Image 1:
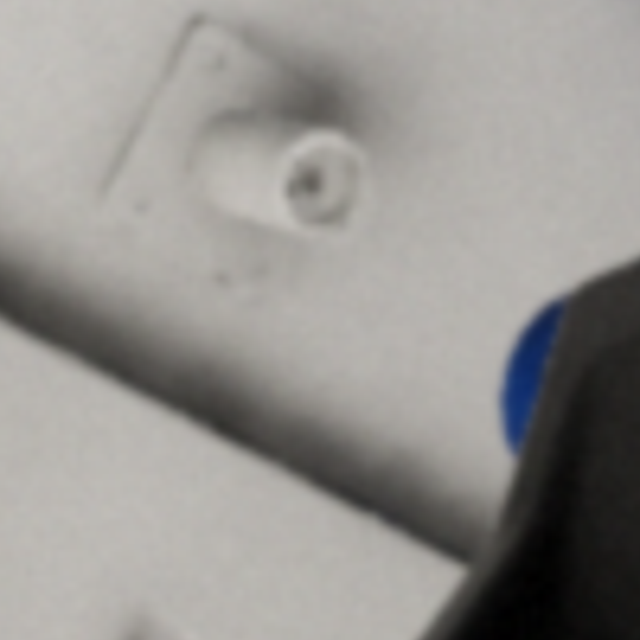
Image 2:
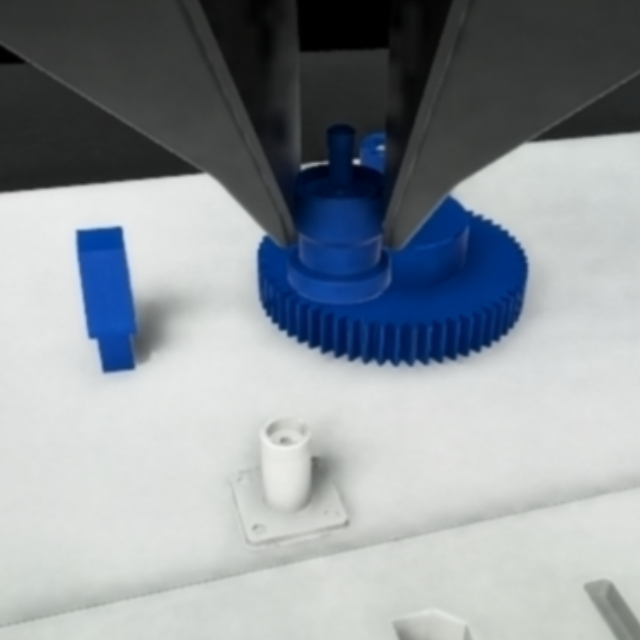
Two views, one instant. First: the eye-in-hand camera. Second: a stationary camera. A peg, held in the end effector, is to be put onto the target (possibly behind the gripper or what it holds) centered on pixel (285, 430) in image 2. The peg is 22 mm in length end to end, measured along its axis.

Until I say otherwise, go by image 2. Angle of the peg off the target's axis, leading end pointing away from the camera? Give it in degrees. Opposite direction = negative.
-2

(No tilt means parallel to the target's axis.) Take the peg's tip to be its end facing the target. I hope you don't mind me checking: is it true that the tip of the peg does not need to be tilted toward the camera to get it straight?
Yes

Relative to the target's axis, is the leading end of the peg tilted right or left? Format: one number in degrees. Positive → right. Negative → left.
0

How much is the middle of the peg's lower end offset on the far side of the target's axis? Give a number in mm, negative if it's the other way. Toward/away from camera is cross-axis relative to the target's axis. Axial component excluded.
-5.7

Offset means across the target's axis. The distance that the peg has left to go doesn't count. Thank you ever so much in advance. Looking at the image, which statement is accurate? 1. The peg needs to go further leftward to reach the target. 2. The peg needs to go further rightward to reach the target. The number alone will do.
1

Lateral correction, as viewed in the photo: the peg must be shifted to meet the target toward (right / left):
Left

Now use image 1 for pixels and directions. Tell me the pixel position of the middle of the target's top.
[326, 184]

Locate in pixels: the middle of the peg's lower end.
[584, 391]

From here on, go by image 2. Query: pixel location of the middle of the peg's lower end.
[339, 279]

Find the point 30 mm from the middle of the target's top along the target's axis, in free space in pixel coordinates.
[281, 272]

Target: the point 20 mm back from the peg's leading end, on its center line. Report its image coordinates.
[341, 140]

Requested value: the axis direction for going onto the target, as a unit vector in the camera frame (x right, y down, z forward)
[-0.04, 0.80, 0.60]

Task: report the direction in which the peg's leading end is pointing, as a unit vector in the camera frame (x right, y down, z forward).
[-0.03, 0.82, 0.57]

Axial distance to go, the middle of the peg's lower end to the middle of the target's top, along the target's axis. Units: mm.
32.2 mm

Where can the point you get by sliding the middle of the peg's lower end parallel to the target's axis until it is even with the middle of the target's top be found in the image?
[336, 453]

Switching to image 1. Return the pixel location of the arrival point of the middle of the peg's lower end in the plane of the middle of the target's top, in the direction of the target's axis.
[344, 309]

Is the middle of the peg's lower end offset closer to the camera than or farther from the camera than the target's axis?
Farther
